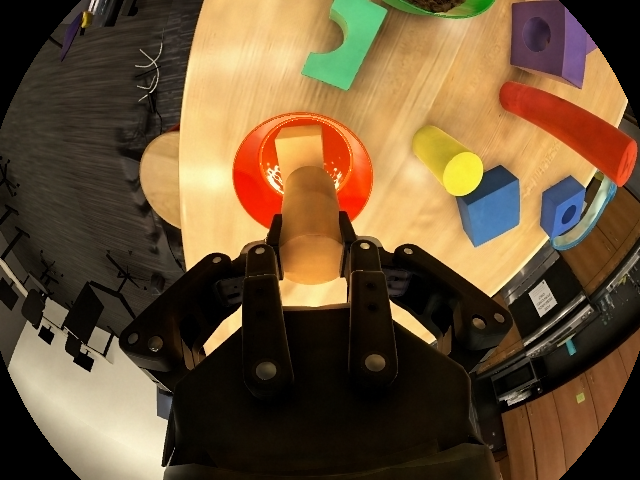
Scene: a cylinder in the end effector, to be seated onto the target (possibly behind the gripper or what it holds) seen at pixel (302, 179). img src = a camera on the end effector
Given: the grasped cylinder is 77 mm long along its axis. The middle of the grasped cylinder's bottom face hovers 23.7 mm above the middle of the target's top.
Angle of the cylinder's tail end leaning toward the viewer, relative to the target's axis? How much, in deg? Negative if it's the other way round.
1
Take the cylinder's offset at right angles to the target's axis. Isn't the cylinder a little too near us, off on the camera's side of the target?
Yes
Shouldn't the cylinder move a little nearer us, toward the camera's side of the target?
No
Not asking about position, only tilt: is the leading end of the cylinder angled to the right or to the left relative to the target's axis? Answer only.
left
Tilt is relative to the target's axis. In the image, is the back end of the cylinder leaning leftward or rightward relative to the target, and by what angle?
Rightward, 4°
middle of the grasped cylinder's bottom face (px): (309, 188)
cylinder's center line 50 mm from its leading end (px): (311, 229)
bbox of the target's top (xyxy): [274, 135, 327, 216]
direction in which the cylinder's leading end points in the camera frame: [-0.06, -0.66, 0.75]
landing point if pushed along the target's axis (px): (311, 174)
